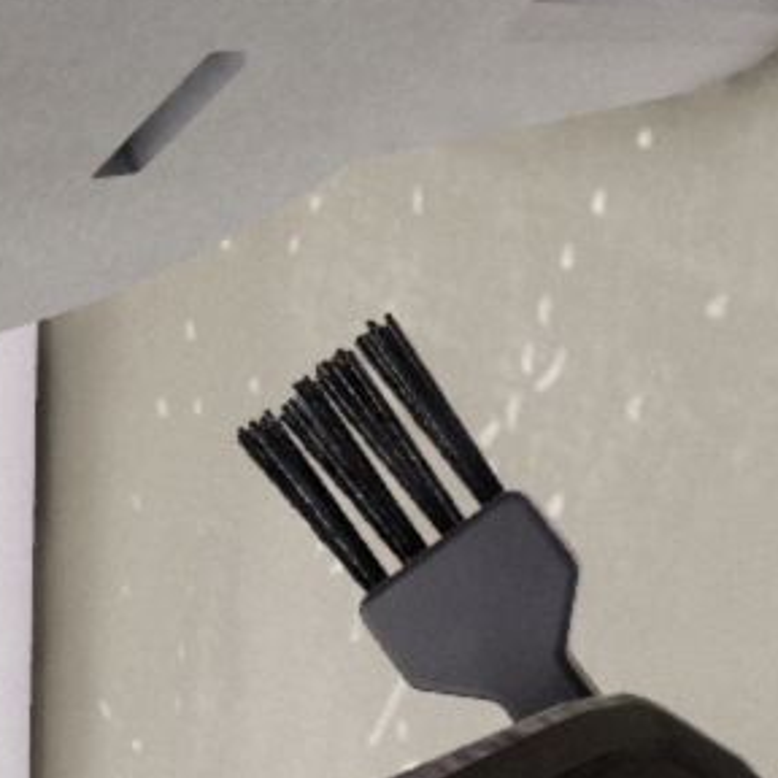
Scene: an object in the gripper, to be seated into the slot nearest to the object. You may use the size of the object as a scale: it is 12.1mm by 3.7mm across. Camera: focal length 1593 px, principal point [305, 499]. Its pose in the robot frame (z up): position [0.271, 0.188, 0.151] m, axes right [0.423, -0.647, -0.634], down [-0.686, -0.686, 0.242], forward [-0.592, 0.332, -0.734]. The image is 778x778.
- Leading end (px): [307, 369]
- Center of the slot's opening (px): [172, 116]
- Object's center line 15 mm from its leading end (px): [458, 573]
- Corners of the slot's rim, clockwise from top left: [209, 51], [261, 48], [139, 173], [87, 180]
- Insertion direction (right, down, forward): [-0.47, -0.88, 0.11]
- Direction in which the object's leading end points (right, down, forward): [-0.58, -0.80, 0.12]
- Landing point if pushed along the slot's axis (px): [179, 130]

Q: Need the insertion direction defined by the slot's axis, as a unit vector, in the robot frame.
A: [0.34, 0.94, 0.00]

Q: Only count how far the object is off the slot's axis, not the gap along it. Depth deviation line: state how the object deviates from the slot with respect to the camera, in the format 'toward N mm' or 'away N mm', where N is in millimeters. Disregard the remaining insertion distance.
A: away 3 mm

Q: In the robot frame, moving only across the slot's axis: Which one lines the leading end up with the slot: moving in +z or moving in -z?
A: +z

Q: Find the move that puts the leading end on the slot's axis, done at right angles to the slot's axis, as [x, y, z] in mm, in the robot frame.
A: [1.7, -0.6, 2.0]

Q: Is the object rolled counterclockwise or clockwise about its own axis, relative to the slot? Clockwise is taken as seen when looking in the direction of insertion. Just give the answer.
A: Clockwise

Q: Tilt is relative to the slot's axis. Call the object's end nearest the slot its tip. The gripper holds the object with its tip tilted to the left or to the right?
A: The tip is tilted to the left.

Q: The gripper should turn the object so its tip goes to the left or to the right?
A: So the tip goes to the right.
